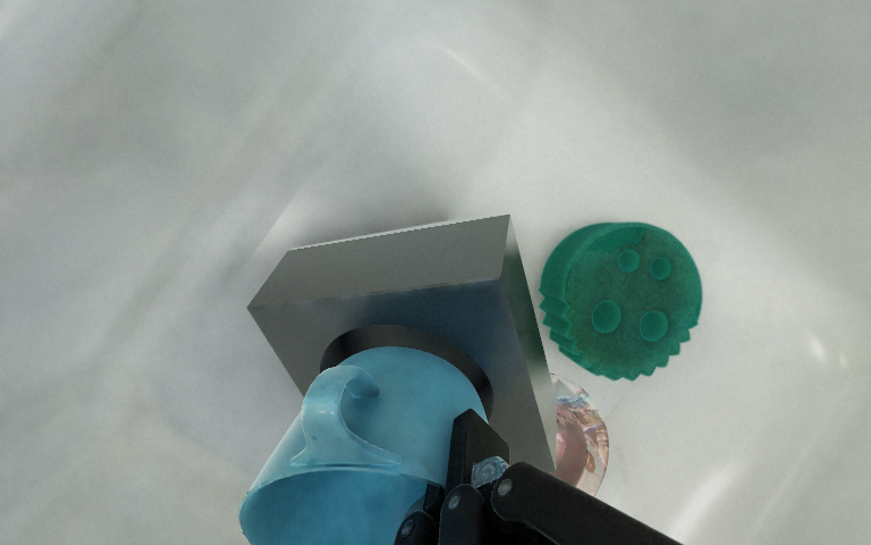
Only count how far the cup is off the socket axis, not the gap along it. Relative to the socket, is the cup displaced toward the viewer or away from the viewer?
Toward the viewer
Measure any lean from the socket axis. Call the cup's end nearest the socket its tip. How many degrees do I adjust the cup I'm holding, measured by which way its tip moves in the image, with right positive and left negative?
5°
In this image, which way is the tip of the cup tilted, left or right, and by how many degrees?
Left, 5 degrees
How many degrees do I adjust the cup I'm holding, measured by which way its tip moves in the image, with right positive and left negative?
5°
